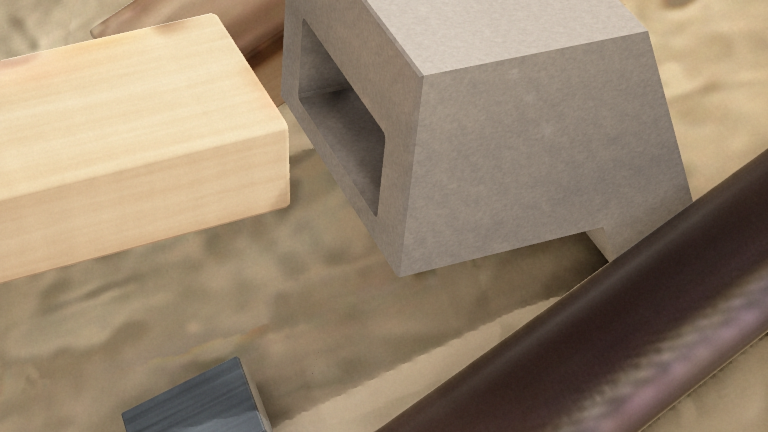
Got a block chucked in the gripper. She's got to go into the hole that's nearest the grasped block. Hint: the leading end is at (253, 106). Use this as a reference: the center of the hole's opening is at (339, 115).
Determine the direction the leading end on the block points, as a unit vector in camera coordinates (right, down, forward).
[0.91, -0.25, 0.32]

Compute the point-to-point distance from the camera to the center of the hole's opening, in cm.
37.0 cm

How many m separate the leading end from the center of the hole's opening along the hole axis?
0.0197 m

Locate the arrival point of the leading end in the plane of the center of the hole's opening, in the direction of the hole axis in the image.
(333, 90)

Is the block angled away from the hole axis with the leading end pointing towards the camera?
Yes

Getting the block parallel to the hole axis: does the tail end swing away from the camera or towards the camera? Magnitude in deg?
Towards, 2°

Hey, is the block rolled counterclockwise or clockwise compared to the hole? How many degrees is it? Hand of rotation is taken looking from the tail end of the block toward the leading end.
Counterclockwise, 2°

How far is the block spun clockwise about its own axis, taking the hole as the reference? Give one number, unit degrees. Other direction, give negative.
-2

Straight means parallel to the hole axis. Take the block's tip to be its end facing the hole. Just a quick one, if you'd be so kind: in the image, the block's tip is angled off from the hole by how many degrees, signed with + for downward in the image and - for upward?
-2°

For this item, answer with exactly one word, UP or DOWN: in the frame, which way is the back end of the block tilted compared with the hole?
DOWN

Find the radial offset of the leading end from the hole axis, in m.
0.0059 m
